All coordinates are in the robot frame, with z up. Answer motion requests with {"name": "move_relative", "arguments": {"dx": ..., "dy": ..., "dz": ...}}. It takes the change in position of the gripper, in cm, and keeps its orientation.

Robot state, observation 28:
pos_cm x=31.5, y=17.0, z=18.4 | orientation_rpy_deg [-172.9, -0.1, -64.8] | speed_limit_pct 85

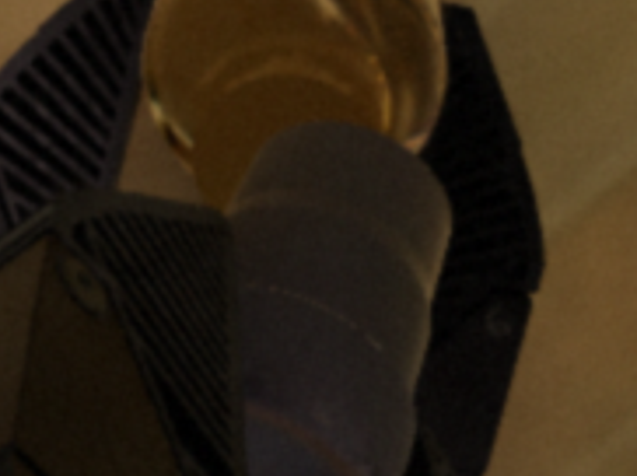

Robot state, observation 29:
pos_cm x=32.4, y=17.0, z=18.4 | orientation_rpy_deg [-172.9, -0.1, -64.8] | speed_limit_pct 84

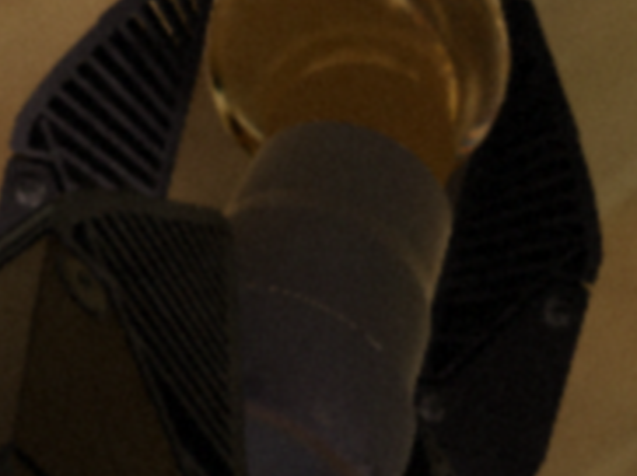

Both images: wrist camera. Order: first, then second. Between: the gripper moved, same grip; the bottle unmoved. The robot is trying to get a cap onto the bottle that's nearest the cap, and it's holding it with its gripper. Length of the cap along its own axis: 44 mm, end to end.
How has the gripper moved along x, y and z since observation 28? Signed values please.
x=0.9, y=0.0, z=0.0
